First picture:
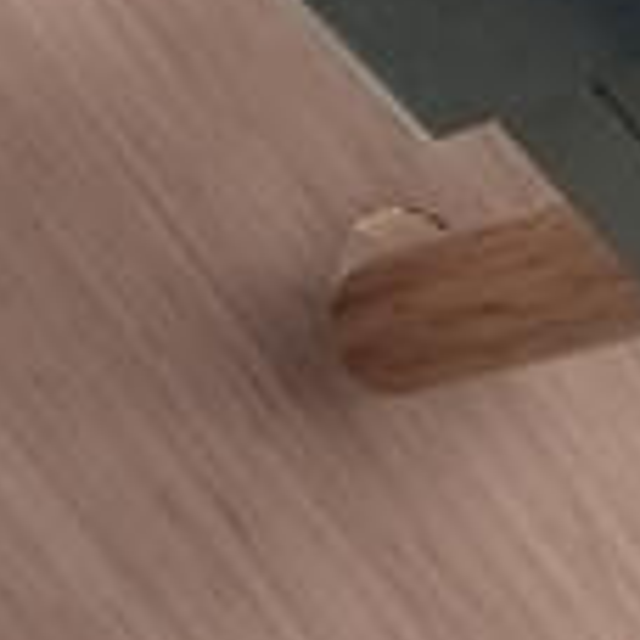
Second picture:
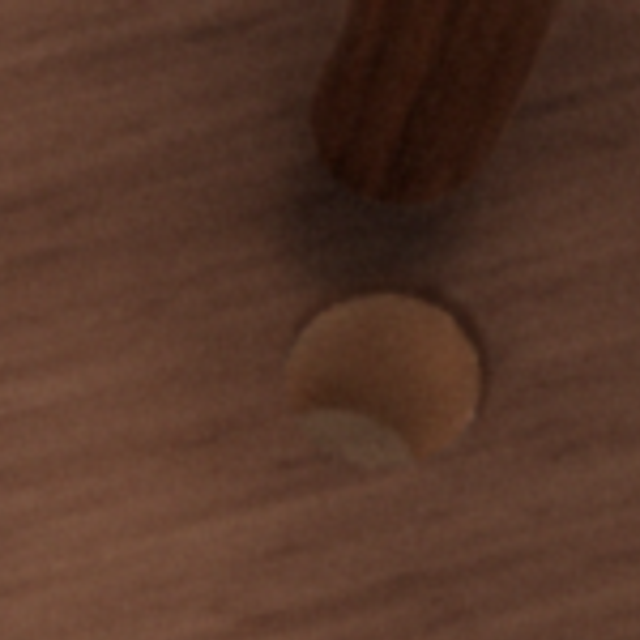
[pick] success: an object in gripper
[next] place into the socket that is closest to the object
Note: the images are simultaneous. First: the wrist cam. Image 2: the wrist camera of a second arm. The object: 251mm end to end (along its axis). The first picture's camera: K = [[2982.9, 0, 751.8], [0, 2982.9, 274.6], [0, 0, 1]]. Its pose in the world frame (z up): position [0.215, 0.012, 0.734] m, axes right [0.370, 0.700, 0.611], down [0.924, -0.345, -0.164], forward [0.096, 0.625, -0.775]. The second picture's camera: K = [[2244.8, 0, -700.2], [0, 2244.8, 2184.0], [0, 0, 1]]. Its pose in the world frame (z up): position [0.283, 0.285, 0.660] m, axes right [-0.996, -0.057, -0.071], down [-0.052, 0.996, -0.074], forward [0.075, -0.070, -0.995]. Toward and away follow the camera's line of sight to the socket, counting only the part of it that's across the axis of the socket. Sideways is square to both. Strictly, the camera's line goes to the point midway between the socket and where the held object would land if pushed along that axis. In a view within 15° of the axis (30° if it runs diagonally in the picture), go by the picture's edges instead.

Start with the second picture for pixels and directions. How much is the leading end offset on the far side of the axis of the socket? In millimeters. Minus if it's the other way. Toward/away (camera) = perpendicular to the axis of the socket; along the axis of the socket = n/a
7.1

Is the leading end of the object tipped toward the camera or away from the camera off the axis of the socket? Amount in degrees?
Toward, 1 deg
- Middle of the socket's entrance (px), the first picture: [406, 279]
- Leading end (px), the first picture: [390, 327]
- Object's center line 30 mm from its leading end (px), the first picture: [591, 271]
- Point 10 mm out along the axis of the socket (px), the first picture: [468, 260]
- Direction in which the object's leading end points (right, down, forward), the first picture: [-0.60, 0.15, 0.79]
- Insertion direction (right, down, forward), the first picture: [-0.61, 0.16, 0.77]
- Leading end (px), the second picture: [403, 125]
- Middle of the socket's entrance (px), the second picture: [387, 369]
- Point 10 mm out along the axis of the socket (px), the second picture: [454, 227]
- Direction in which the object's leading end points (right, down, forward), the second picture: [0.07, 0.10, 0.99]
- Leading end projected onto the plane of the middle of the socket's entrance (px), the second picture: [351, 249]
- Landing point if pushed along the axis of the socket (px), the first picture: [339, 342]
